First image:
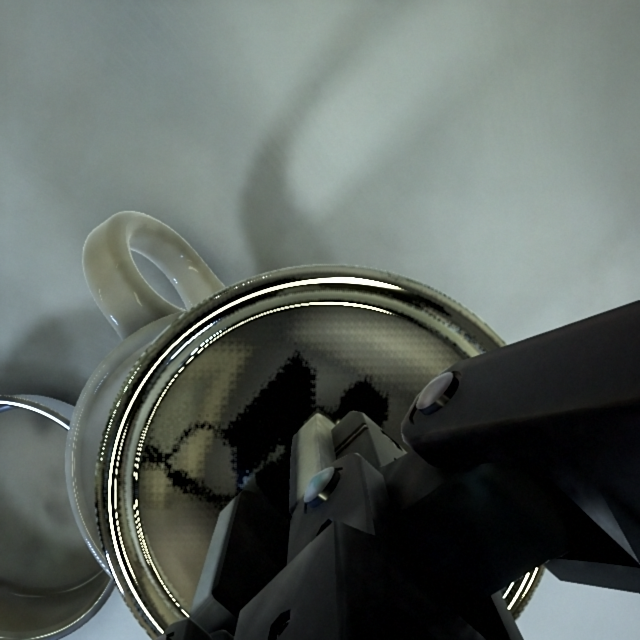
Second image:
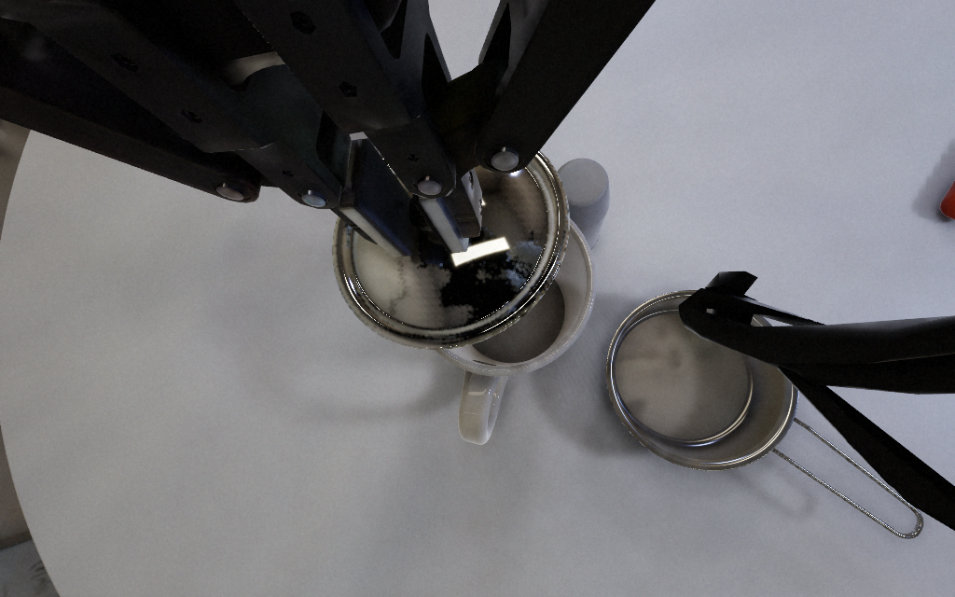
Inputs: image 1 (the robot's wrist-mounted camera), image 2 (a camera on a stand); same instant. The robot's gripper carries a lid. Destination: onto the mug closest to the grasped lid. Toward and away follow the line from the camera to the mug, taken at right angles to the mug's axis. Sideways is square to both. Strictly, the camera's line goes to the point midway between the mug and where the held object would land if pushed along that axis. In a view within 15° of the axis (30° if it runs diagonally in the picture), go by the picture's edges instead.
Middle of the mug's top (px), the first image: (224, 475)
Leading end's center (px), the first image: (329, 493)
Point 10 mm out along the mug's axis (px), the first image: (213, 490)
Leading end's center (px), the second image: (444, 229)
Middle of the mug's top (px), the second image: (497, 278)
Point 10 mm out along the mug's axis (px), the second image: (495, 273)
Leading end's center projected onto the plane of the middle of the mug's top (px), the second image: (453, 241)
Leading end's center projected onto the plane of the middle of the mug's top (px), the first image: (334, 470)

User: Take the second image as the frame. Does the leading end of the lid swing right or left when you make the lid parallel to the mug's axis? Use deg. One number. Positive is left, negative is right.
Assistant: 1

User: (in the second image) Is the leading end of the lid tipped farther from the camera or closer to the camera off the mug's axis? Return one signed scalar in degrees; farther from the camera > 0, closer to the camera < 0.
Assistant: -6

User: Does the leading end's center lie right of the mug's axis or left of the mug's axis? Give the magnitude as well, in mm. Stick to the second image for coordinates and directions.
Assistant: Left, 9 mm

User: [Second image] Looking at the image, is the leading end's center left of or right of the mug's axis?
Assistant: Left

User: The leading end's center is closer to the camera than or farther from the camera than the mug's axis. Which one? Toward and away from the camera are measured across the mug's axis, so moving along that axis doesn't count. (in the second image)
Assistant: Farther

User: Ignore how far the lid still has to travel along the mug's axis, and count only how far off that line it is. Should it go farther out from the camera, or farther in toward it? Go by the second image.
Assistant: Farther in toward the camera, 25 mm.
